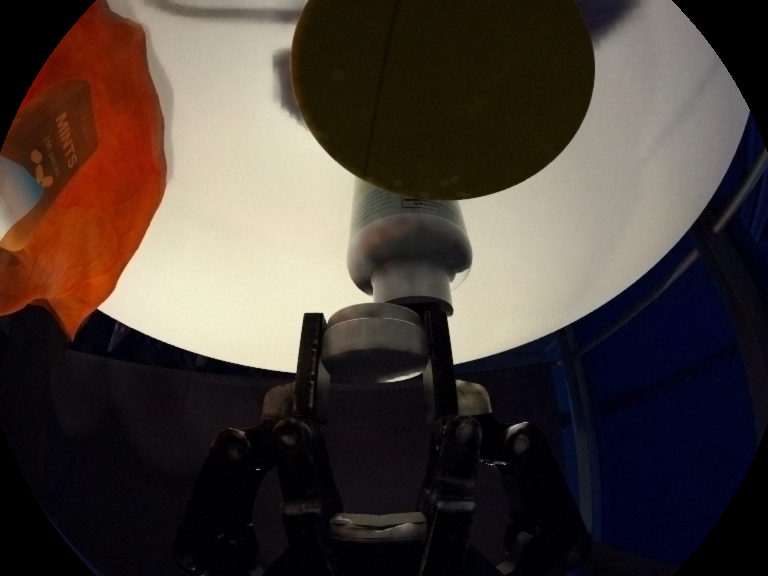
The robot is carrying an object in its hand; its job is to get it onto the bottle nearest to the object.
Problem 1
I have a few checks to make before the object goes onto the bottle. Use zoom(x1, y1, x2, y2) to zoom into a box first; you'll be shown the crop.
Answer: zoom(190, 150, 470, 430)
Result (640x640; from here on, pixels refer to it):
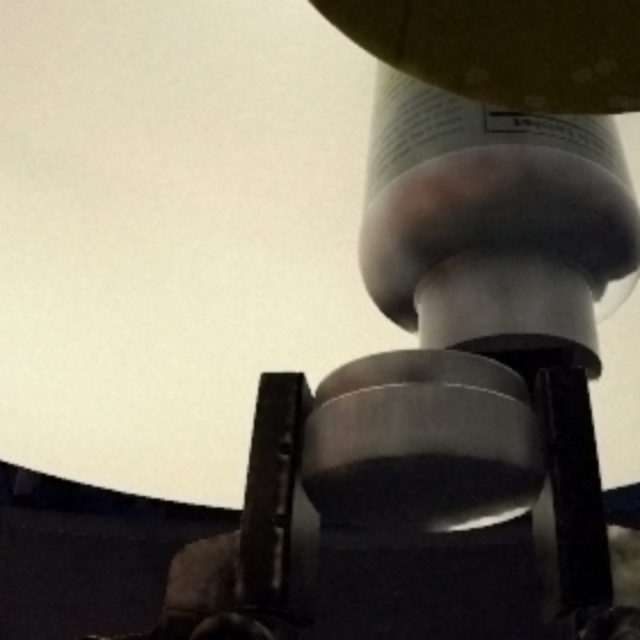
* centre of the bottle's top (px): (510, 378)
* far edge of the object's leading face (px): (429, 446)
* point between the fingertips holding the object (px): (422, 392)
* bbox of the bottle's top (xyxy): [418, 333, 602, 413]
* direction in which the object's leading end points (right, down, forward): [-0.03, -0.82, 0.57]
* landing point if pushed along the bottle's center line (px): (422, 379)

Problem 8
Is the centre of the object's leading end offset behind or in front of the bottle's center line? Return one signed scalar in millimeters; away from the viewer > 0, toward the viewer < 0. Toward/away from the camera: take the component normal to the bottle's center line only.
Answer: -0.8

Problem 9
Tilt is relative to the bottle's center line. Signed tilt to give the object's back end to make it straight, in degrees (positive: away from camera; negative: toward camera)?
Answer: +3°

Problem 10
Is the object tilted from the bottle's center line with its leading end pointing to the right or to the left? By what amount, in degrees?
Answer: 1 degree left
